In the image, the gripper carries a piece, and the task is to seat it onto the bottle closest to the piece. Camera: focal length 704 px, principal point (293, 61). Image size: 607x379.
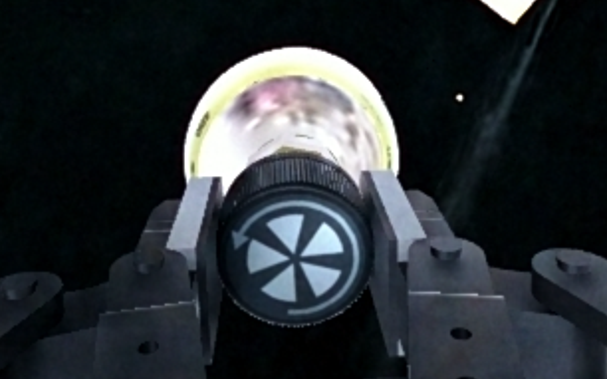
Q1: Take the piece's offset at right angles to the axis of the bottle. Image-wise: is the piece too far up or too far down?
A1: Too far down

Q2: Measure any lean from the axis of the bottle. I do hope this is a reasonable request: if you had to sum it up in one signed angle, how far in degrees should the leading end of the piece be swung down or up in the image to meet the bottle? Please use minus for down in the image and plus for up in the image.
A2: -14.1°

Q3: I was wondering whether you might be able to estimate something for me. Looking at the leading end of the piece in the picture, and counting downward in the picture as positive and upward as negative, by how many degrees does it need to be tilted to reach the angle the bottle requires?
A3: +14.1°

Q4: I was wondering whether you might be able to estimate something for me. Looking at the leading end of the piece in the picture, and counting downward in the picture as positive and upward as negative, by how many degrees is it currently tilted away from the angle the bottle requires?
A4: -14.1°
